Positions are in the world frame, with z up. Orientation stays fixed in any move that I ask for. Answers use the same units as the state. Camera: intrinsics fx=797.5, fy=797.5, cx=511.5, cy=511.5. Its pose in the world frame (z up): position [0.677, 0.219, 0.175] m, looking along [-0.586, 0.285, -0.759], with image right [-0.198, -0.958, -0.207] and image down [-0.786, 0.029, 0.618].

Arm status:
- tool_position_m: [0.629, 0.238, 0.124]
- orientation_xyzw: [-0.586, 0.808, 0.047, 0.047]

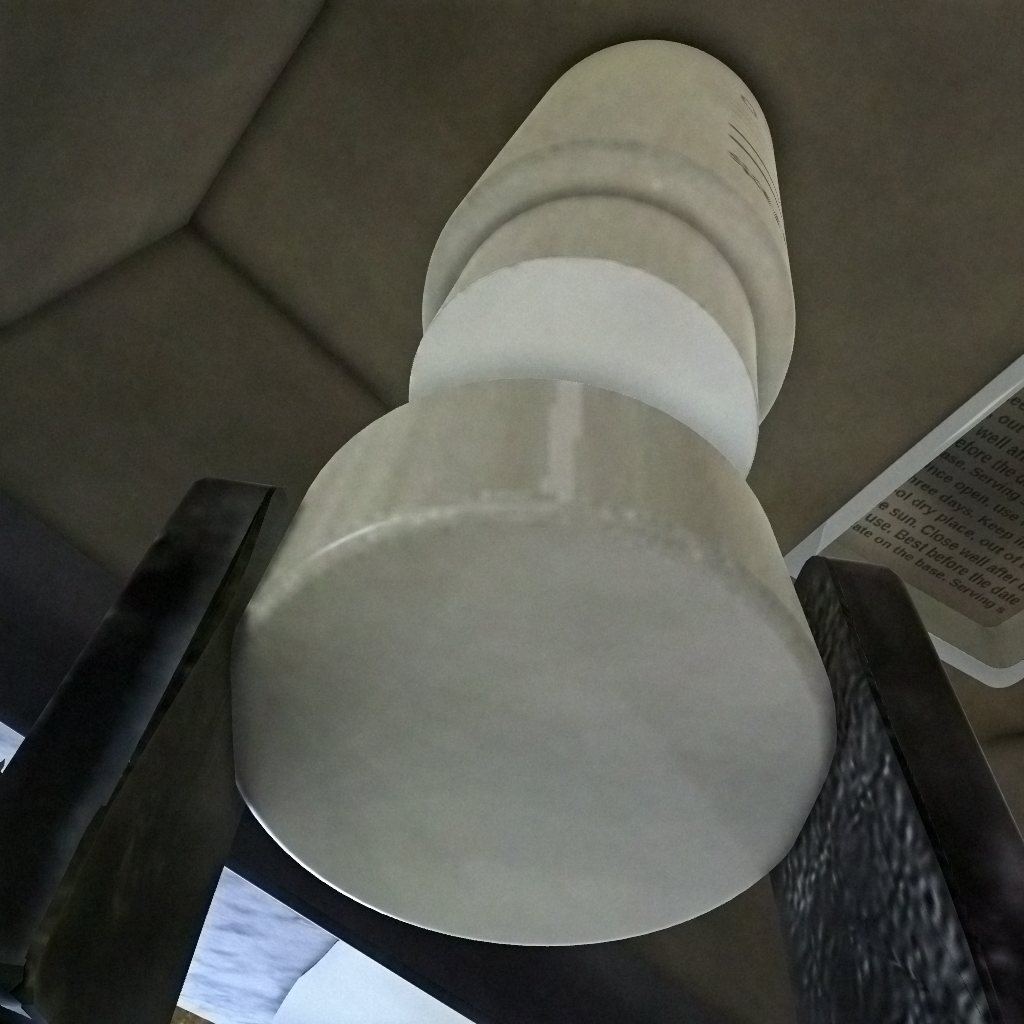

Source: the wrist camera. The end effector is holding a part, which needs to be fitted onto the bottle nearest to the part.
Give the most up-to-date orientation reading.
[-0.586, 0.808, 0.047, 0.047]
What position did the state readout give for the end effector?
[0.629, 0.238, 0.124]
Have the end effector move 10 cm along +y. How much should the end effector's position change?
[0.000, 0.100, 0.000]
